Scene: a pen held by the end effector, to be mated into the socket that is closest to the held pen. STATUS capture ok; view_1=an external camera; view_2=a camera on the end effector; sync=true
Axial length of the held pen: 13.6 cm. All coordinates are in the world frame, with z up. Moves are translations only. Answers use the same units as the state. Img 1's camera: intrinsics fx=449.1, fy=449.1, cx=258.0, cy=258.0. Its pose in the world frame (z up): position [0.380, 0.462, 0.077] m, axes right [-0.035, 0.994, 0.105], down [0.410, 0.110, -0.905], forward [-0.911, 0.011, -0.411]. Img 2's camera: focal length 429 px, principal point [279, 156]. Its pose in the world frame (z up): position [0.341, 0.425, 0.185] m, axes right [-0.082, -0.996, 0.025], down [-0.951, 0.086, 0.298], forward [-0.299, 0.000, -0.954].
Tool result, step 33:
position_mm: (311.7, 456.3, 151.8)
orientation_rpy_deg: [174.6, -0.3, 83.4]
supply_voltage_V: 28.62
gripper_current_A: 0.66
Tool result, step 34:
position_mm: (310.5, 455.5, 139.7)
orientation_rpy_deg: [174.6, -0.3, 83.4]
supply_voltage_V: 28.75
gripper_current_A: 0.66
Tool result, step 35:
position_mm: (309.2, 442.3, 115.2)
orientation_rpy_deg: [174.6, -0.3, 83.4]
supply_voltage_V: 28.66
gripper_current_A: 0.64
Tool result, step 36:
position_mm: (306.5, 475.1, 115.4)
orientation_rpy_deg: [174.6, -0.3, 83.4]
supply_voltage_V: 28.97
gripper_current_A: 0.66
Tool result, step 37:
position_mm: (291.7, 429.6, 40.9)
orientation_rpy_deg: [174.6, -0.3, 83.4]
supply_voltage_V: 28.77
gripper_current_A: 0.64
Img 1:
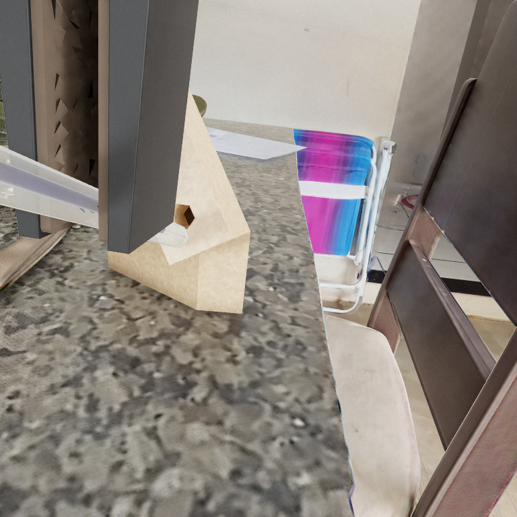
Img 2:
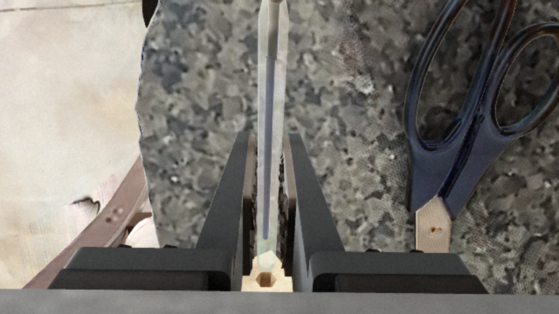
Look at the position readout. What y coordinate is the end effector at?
429.6
